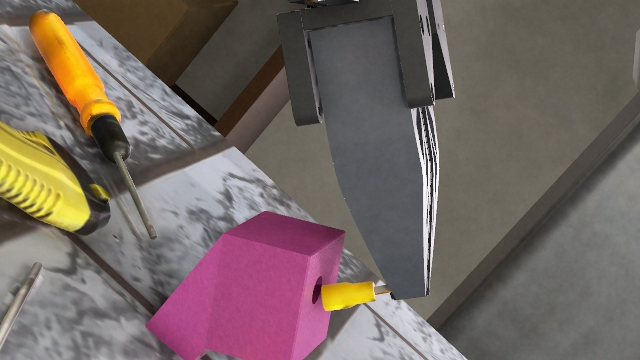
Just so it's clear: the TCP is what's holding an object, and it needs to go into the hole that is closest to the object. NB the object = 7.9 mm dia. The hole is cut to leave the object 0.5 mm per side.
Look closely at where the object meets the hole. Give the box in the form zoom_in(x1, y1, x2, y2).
zoom_in(270, 240, 390, 360)
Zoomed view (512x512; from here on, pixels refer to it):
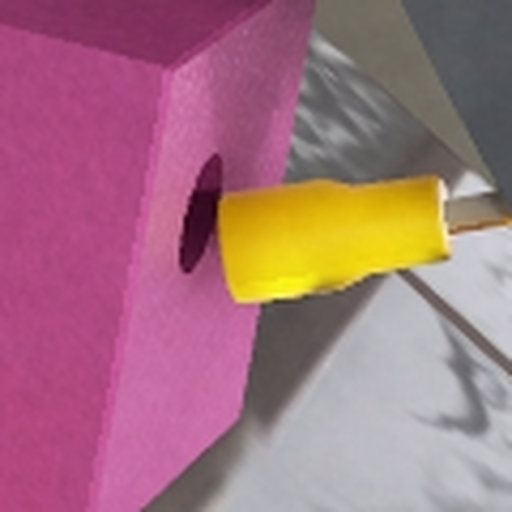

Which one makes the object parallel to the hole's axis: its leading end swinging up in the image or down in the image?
up
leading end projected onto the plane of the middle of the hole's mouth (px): (194, 239)
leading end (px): (229, 249)

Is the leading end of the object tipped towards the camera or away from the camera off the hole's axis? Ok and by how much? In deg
3° towards
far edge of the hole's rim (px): (215, 218)
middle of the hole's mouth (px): (201, 214)
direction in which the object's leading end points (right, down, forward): [-0.97, 0.16, 0.17]
